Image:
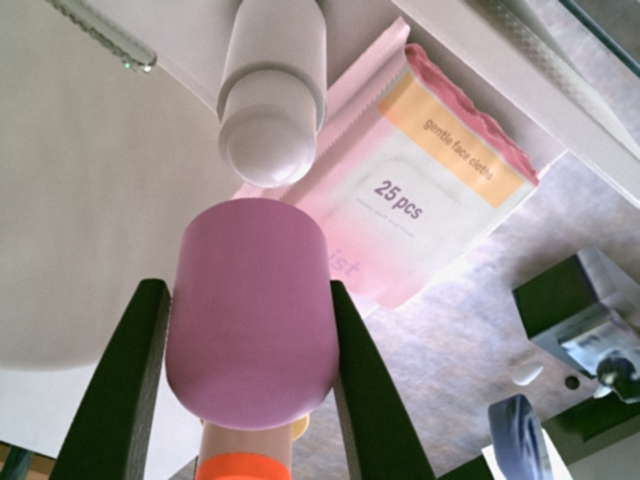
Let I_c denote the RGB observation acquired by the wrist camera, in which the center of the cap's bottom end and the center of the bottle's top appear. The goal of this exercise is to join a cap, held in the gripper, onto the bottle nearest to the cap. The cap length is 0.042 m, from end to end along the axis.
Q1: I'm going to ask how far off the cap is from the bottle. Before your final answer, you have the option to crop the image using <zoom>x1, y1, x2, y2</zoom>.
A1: <zoom>90, 110, 420, 440</zoom>
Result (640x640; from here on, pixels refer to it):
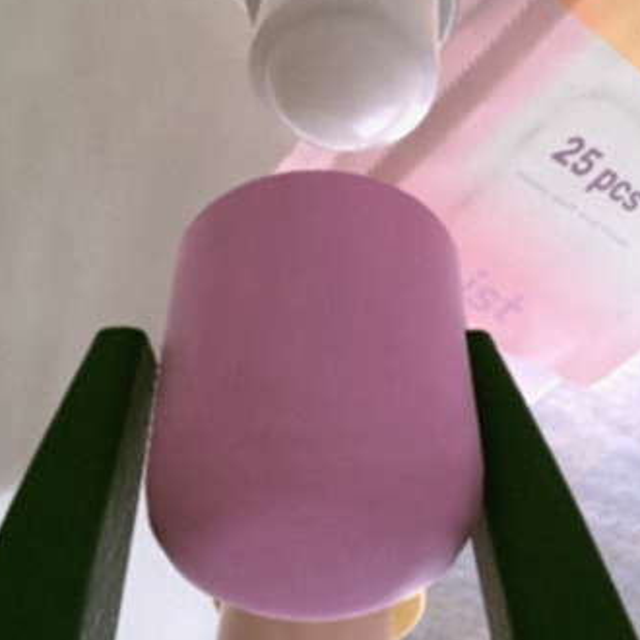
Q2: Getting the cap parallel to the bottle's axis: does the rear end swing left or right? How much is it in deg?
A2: 4° left
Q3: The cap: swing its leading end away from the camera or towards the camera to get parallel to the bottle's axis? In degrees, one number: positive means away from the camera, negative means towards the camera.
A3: 1
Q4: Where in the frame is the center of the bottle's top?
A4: [339, 114]
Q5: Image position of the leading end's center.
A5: [318, 281]
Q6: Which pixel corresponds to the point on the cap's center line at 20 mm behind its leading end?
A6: [317, 400]
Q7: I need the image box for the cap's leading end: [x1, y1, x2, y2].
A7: [172, 168, 462, 377]
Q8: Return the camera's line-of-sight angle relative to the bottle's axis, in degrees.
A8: 34
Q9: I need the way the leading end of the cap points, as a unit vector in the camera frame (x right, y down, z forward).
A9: [-0.07, -0.67, 0.74]
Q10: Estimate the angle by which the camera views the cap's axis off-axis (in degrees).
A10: 43
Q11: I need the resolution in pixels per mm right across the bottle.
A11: 6.6
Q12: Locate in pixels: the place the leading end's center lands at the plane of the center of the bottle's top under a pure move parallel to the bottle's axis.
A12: [337, 114]
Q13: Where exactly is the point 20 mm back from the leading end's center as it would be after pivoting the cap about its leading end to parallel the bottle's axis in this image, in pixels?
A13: [305, 398]
